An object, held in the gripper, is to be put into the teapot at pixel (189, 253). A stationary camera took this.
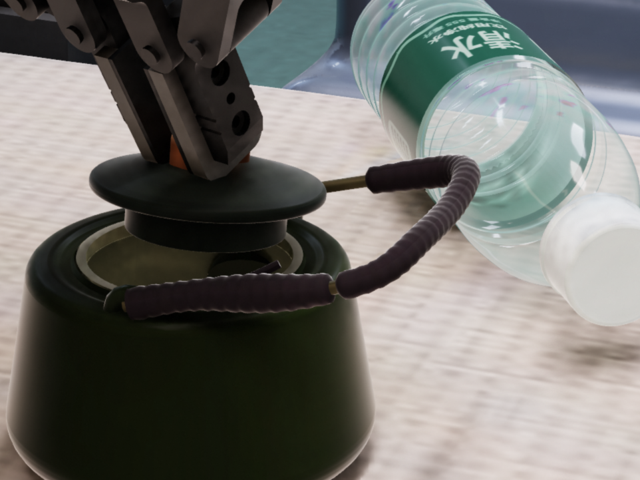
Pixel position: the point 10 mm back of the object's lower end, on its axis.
(207, 192)
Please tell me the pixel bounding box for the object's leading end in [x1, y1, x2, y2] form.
[124, 207, 285, 253]
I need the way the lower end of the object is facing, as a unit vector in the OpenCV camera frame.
[-0.08, 0.96, 0.28]
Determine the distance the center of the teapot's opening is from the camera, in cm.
54.4 cm
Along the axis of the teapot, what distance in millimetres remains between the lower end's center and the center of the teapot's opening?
6.3 mm
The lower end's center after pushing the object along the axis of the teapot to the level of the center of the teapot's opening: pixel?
(205, 252)
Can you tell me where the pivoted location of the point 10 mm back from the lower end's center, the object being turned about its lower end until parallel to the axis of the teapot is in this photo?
(205, 193)
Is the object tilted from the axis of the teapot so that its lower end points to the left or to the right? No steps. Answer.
Left
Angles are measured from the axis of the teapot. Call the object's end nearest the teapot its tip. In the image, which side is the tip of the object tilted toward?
Left
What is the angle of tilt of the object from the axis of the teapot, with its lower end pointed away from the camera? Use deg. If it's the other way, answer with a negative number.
-6
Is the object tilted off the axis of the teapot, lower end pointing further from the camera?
No
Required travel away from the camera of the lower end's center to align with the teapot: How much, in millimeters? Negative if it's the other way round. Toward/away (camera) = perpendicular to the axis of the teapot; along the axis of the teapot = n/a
-0.8
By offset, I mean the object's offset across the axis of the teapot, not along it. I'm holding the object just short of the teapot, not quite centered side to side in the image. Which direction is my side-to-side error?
Rightward.
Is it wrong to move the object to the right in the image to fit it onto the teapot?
Yes
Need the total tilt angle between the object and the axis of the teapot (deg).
8°
